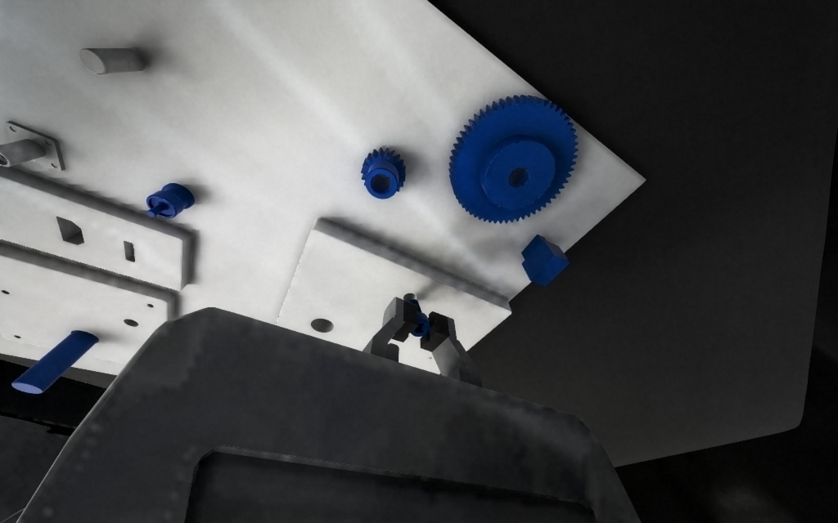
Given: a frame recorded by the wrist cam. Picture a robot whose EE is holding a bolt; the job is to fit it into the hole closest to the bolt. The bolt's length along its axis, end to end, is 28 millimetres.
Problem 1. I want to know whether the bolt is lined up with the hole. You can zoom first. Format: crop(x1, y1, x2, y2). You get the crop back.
crop(360, 250, 460, 350)
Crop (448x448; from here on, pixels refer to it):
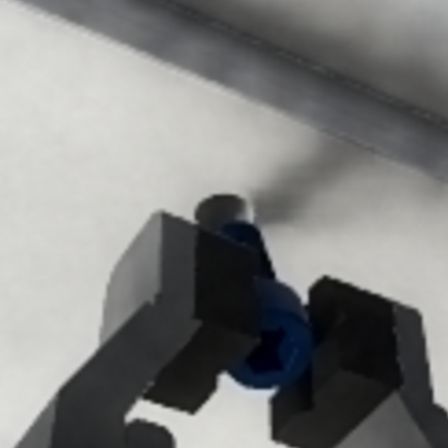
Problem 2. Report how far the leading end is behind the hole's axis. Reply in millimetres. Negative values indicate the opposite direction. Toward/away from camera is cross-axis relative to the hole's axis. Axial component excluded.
1.1
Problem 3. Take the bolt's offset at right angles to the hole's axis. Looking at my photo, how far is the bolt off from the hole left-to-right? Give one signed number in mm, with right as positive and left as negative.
+1.8 mm
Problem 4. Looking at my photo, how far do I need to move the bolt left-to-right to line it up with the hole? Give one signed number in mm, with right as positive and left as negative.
-1.8 mm
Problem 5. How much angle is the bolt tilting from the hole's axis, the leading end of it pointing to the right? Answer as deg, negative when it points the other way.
-8
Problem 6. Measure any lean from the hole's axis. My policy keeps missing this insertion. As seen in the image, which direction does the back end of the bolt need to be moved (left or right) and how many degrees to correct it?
Left, 8 degrees
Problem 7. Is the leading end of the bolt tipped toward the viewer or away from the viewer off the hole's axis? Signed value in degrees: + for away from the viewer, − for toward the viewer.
18
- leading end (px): (236, 242)
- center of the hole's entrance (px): (224, 215)
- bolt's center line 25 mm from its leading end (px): (264, 336)
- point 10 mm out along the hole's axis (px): (224, 264)
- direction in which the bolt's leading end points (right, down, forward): [-0.17, -0.36, 0.92]
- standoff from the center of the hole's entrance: 4.6 mm
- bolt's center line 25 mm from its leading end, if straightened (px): (237, 380)
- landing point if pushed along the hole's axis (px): (235, 219)
